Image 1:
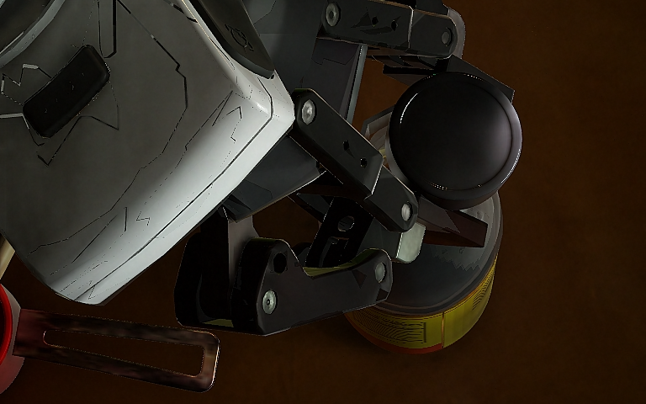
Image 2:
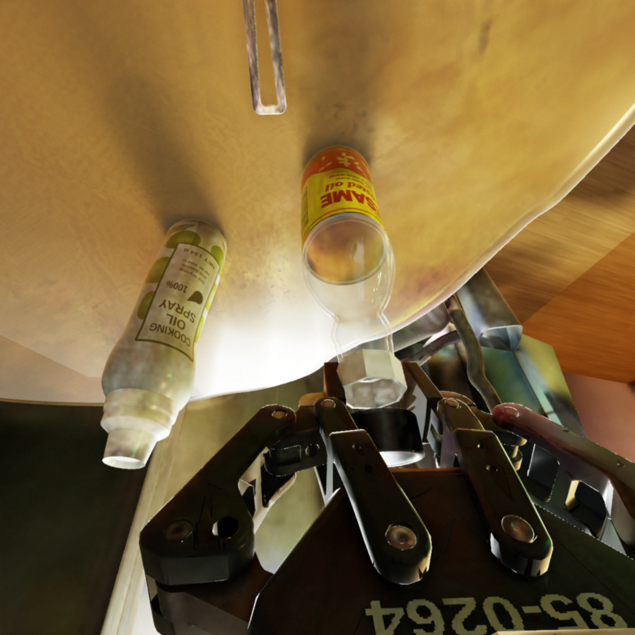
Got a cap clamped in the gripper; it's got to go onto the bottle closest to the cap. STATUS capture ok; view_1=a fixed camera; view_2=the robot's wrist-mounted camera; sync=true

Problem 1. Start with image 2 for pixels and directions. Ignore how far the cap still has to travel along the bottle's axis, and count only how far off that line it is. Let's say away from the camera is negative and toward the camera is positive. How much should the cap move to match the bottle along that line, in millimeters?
+12 mm
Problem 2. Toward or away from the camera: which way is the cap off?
Away from the camera
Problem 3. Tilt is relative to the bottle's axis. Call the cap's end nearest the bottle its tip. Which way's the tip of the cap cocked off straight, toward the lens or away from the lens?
Toward
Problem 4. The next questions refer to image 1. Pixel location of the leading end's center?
(448, 147)
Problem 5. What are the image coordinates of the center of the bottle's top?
(406, 154)
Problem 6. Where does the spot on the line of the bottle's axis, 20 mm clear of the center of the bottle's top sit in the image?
(404, 138)
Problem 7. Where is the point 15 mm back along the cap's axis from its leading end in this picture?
(455, 136)
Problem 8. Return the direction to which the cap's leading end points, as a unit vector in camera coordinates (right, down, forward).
[-0.07, 0.17, 0.98]
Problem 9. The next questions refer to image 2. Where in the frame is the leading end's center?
(376, 420)
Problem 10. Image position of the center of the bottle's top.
(372, 394)
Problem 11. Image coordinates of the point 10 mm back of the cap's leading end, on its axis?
(379, 443)
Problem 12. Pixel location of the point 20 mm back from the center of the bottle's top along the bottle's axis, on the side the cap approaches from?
(379, 439)
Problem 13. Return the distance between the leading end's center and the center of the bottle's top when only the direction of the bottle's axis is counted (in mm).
7 mm
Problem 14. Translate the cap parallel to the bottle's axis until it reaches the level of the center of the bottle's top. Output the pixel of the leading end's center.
(373, 406)
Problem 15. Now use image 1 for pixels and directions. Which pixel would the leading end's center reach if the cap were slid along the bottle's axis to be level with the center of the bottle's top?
(448, 153)
